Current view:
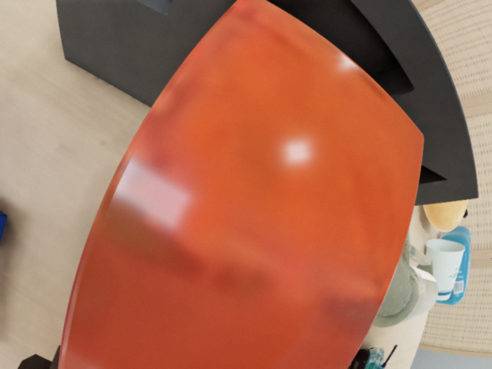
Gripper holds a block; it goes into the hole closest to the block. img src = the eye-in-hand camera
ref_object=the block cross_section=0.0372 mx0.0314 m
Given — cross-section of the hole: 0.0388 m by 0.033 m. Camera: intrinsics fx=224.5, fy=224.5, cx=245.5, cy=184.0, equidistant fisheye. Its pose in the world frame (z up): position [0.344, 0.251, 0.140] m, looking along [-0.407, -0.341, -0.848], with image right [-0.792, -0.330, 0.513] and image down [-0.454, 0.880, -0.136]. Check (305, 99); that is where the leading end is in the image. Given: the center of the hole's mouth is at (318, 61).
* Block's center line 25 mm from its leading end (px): (253, 219)
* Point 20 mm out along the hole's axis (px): (303, 120)
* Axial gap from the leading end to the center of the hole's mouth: 1.50 cm
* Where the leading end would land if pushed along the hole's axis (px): (315, 59)
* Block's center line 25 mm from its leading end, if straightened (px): (268, 221)

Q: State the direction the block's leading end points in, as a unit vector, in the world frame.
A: [0.00, -0.98, 0.18]

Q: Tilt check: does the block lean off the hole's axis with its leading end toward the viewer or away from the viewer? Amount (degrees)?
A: 8 degrees toward

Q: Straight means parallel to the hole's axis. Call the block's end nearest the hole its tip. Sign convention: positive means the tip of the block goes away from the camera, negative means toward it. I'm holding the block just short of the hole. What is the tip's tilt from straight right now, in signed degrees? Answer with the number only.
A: -8

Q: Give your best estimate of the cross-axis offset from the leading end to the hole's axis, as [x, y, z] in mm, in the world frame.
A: [-0.8, 0.0, 0.1]

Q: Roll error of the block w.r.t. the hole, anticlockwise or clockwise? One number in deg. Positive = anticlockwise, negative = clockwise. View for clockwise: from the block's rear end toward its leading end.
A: 11

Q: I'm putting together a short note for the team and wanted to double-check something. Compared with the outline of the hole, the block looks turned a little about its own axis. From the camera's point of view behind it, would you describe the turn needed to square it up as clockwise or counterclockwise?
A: Clockwise

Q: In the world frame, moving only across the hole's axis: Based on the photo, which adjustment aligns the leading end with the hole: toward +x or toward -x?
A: -x

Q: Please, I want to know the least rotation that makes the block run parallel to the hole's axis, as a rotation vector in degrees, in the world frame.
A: [10, 0, 0]

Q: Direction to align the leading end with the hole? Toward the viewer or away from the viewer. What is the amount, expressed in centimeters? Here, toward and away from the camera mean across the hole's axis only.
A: 0.04 cm away

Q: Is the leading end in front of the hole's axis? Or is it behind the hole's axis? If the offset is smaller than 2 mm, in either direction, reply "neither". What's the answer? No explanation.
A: neither

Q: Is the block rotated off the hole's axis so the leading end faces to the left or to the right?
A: Right

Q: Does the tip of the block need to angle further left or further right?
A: Further left
